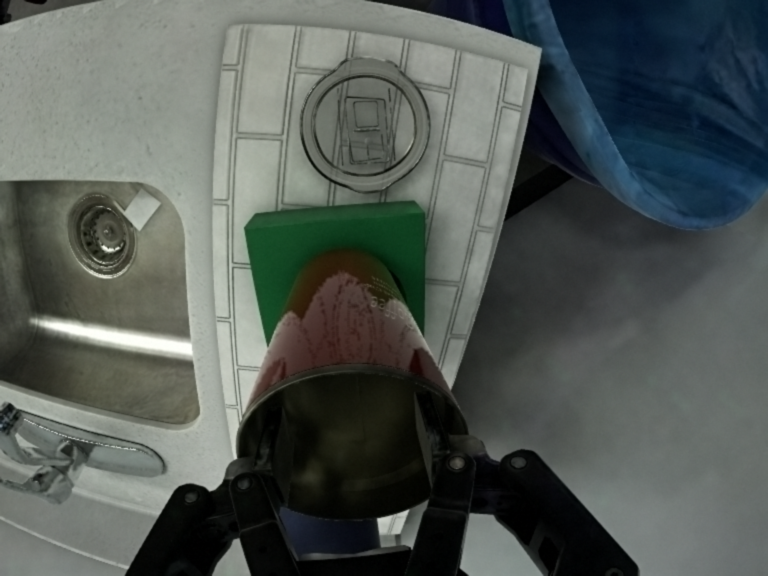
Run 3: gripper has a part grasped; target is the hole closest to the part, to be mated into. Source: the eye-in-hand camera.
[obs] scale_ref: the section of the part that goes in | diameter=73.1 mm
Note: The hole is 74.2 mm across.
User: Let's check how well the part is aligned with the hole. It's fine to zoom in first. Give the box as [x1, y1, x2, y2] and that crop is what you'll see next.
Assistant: [120, 70, 560, 510]
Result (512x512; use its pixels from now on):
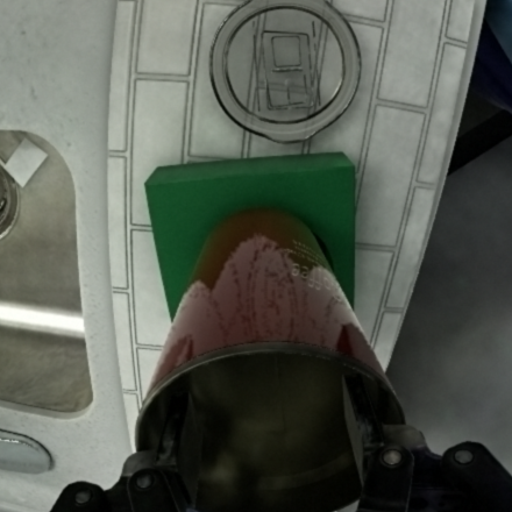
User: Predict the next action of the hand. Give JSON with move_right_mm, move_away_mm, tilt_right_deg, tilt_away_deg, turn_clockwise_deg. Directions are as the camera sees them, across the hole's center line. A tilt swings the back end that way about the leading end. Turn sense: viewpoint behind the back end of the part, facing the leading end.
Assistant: {"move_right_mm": 6.3, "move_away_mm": 11.9, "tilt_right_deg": 0, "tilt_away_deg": 1, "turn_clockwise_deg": 0}
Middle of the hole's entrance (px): (272,277)
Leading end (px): (261,262)
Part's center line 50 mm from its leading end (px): (263,307)
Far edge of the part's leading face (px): (265,312)
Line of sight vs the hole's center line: 28°
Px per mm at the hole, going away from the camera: 1.5
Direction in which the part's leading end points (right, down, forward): [-0.11, -0.41, 0.90]
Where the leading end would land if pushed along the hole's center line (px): (260,260)
